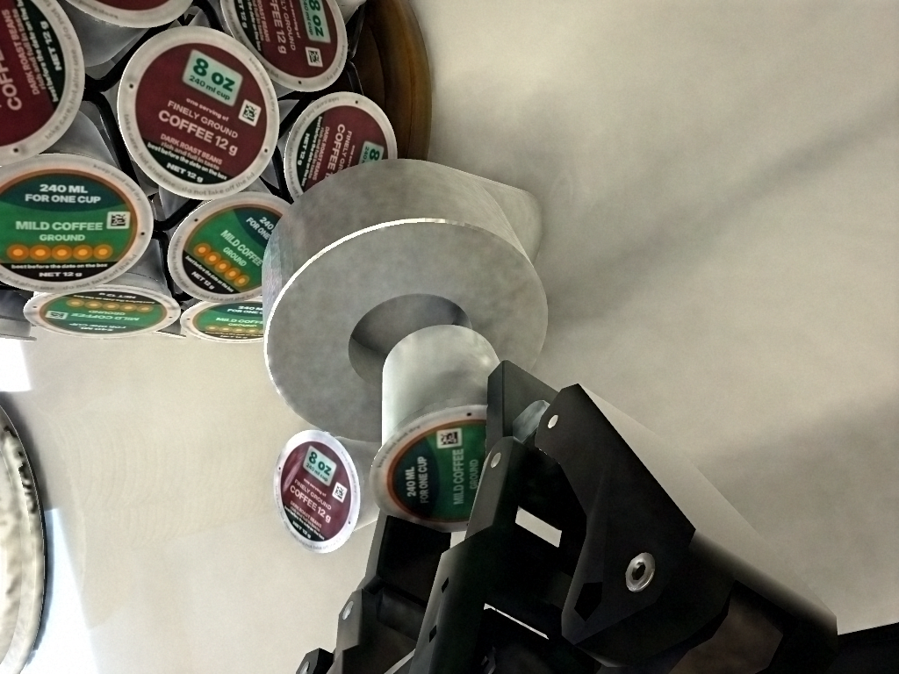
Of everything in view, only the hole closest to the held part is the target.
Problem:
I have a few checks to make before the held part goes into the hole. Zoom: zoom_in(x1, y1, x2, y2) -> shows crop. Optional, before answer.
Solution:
zoom_in(310, 220, 600, 510)
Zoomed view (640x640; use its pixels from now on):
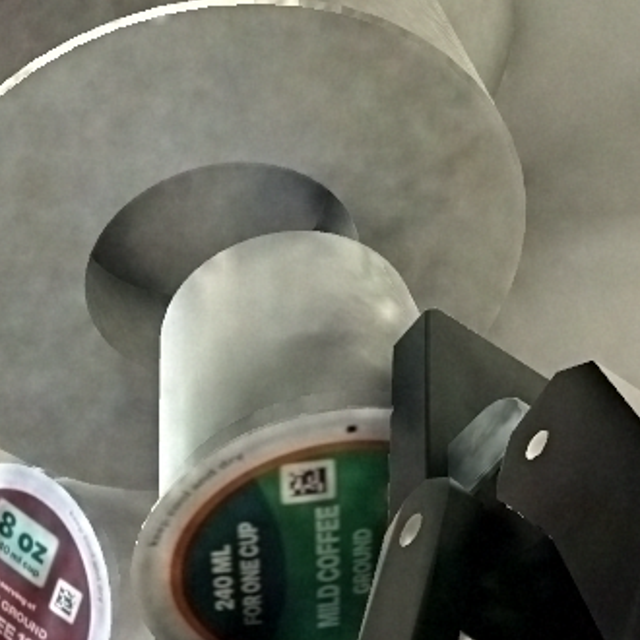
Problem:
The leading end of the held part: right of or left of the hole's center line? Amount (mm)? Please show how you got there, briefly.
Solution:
Leading end at (285, 323), hole at (224, 276)
Gap along the axis ≈ 13.4 mm
Pushed straight in, it lands at (267, 264)
Its miss has a component of 44.2 px right
Scale that way ≈ 6.72 px/mm
Offset = 44.2 / 6.72 = 6.6 mm
So: Right, 6.6 mm
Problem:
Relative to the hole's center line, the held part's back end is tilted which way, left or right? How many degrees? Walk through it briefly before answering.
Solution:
Leading end at (285, 323)
30 mm back along its center line: (319, 475)
If it were straight, that would be at (333, 476)
The difference has a component of 12.6 px left
At about 7.8 px/mm, that's 12.6 / 7.8 = 1.6 mm
Its back end leans asin(1.6 / 30) = 3° that way, so its leading end points right
So: Left, 3°
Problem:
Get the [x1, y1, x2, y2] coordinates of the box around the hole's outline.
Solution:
[85, 162, 360, 378]
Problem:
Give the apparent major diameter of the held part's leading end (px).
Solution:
247 px
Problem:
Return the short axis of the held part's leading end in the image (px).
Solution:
185 px
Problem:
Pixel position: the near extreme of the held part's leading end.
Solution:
(259, 229)
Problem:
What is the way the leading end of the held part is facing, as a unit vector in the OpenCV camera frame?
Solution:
[-0.16, -0.62, 0.77]
